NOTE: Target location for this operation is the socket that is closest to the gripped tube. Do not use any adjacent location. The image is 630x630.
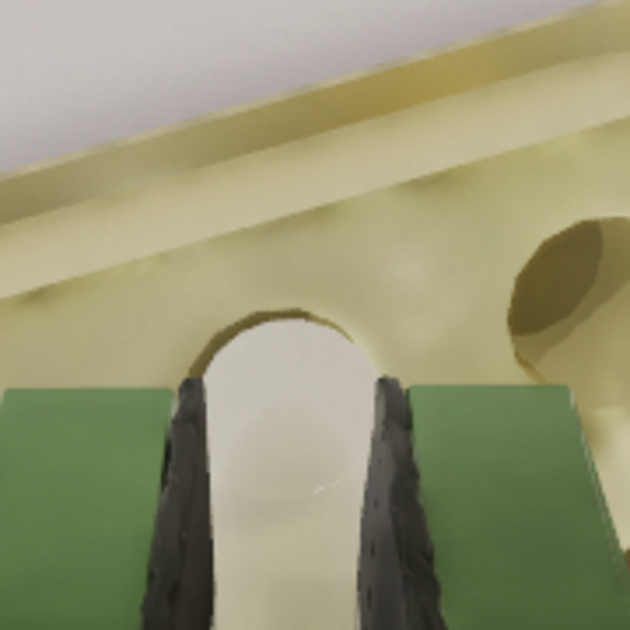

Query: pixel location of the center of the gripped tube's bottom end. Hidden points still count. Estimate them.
(290, 409)
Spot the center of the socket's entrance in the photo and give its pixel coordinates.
(279, 405)
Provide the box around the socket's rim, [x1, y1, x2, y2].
[181, 308, 376, 501]
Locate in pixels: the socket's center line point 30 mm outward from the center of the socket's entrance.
(384, 543)
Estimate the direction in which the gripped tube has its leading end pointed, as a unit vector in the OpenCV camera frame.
[0.05, -0.27, 0.96]
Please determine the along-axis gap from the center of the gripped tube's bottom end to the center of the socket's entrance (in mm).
3.6
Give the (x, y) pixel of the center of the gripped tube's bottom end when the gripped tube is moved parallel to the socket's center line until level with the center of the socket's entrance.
(279, 395)
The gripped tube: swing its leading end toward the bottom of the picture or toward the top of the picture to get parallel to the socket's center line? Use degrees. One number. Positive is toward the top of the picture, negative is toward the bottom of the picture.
0
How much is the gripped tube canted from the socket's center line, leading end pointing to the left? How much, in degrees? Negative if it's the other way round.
-11
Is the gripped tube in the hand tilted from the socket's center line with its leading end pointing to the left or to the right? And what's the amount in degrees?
11° right
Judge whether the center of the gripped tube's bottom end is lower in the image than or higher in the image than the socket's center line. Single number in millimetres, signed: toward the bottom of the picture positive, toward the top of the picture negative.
-0.7
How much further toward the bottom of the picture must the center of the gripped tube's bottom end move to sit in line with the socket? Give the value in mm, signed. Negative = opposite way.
0.7
